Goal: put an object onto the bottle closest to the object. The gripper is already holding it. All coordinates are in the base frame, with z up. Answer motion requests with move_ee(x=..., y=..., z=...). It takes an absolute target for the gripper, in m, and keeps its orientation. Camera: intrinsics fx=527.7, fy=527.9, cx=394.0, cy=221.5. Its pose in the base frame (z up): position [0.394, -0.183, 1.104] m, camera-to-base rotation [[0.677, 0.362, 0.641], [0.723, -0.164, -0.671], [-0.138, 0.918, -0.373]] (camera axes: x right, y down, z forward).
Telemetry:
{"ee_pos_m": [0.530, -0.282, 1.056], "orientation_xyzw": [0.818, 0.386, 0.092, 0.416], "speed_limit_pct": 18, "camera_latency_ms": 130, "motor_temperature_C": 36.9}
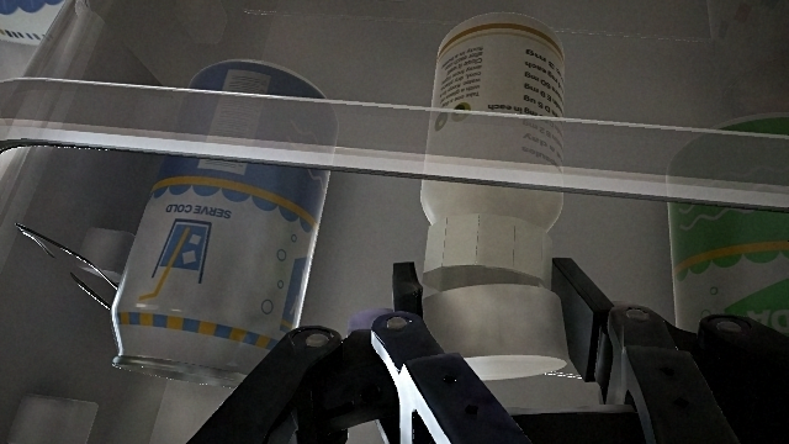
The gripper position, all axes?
[0.530, -0.282, 1.056]
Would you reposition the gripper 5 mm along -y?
move_ee(x=0.530, y=-0.287, z=1.056)
